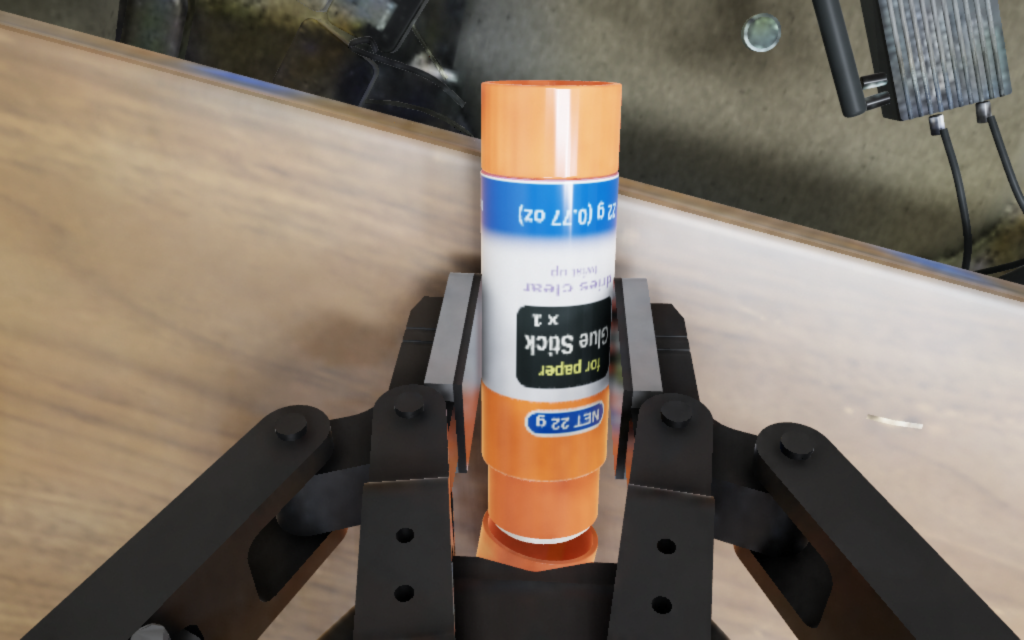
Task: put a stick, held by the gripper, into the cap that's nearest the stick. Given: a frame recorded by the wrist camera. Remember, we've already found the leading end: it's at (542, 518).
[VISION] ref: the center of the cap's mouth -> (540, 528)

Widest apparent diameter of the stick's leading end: 100 px
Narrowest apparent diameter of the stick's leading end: 52 px
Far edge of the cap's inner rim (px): (546, 502)
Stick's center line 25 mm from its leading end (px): (544, 417)
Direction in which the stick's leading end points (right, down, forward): [-0.01, 0.95, 0.30]
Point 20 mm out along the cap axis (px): (556, 452)
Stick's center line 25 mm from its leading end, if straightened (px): (563, 419)
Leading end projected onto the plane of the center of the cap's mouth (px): (538, 537)

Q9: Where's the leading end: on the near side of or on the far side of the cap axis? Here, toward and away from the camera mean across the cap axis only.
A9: Near side

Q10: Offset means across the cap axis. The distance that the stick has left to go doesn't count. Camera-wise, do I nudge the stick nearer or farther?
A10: farther

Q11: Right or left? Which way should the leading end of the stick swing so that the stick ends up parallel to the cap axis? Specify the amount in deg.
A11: 9° left
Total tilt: 10°
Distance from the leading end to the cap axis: 3.8 mm
